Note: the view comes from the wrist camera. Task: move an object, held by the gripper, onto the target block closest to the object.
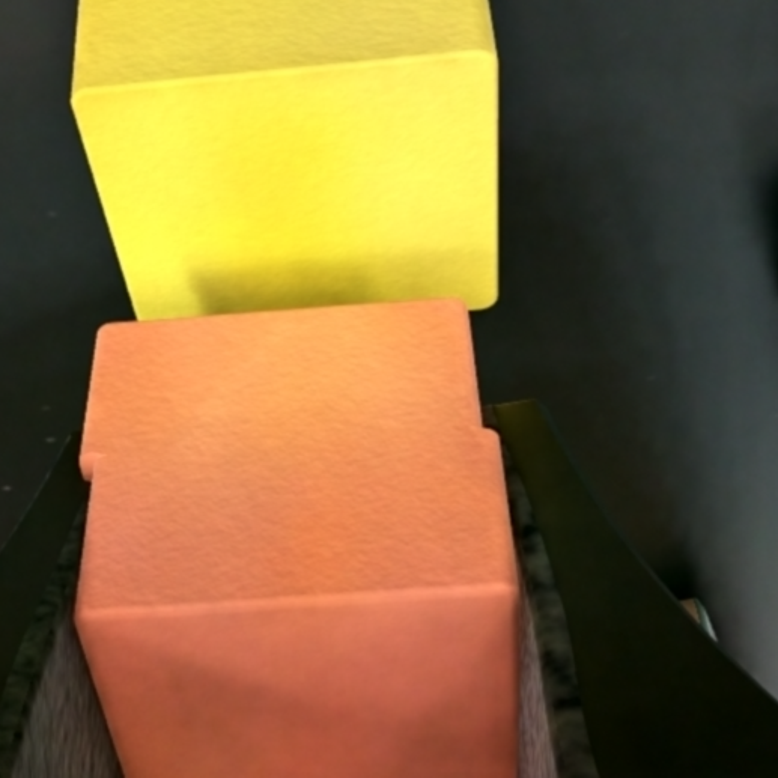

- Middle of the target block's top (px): (301, 211)
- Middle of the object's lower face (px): (299, 442)
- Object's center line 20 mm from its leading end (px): (299, 608)
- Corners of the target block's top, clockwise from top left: (64, 91), (500, 48), (499, 310), (141, 342)
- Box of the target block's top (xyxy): [64, 48, 500, 342]
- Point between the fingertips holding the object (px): (306, 513)
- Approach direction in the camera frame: [-0.04, -0.80, 0.60]
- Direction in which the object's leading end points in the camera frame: [0.00, -0.68, 0.74]
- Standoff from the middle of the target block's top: 1.17 cm
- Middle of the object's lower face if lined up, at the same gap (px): (306, 313)
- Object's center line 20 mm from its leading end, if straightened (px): (306, 631)
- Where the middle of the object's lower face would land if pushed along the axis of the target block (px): (295, 344)

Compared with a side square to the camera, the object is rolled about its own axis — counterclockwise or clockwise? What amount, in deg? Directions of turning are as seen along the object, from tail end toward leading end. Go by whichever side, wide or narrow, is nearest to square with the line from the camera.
5.7° counterclockwise

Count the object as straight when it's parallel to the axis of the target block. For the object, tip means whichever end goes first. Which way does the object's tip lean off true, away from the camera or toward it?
Away

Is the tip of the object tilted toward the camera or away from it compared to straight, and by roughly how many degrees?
Away from the camera, 10.5°

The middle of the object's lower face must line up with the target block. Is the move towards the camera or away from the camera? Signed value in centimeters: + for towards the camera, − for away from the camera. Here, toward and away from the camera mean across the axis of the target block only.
2.01

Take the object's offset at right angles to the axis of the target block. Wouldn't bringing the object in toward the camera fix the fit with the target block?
Yes

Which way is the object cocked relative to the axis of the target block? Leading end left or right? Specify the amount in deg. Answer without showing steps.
1.5° right

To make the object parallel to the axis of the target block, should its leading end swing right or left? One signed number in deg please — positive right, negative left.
-1.5

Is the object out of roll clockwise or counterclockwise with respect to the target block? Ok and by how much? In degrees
0.3° clockwise
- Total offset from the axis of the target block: 2.01 cm
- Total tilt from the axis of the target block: 10.6°
